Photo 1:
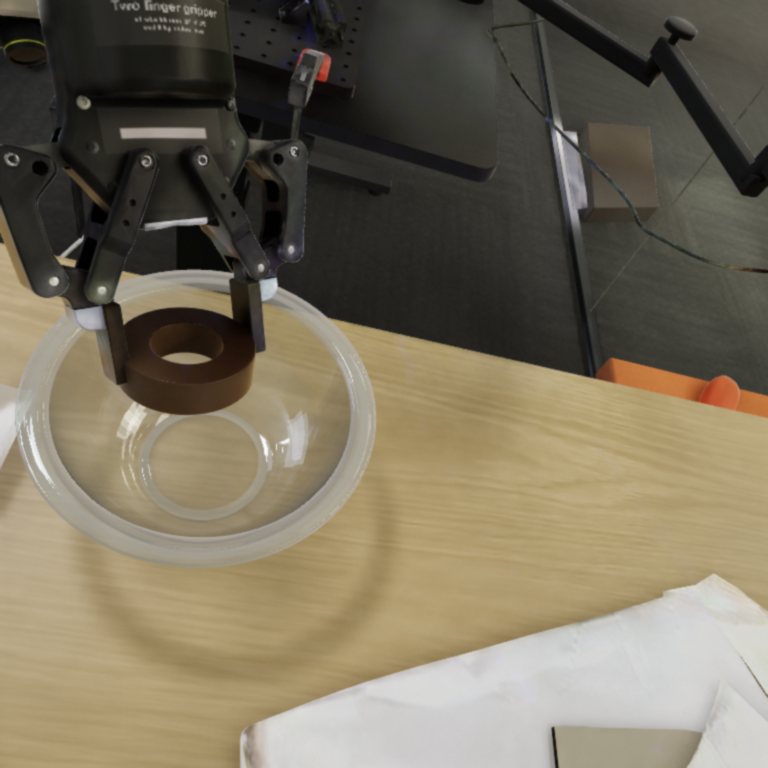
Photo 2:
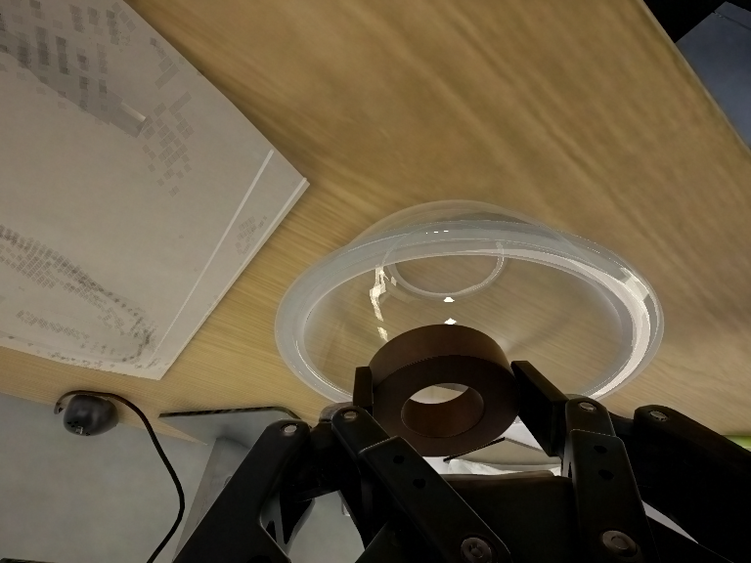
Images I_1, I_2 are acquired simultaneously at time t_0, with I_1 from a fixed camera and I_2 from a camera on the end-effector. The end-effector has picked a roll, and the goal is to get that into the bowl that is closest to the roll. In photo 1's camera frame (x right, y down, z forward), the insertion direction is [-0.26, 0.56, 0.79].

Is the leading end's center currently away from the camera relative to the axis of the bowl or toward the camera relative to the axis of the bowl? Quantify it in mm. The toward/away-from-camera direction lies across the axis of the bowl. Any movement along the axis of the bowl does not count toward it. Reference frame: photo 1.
away, 4.5 mm

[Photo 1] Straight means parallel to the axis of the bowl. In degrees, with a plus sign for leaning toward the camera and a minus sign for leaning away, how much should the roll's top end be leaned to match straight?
+18.0°

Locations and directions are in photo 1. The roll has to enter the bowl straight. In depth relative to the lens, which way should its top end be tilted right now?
Toward the lens
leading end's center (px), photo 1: (186, 373)
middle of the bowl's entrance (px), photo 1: (210, 394)
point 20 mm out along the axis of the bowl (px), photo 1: (212, 372)
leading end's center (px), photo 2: (435, 378)
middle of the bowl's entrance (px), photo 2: (451, 366)
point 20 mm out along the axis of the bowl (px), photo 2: (453, 405)
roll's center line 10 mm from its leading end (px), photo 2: (439, 395)
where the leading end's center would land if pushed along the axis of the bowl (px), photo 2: (435, 356)
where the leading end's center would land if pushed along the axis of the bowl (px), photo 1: (186, 386)
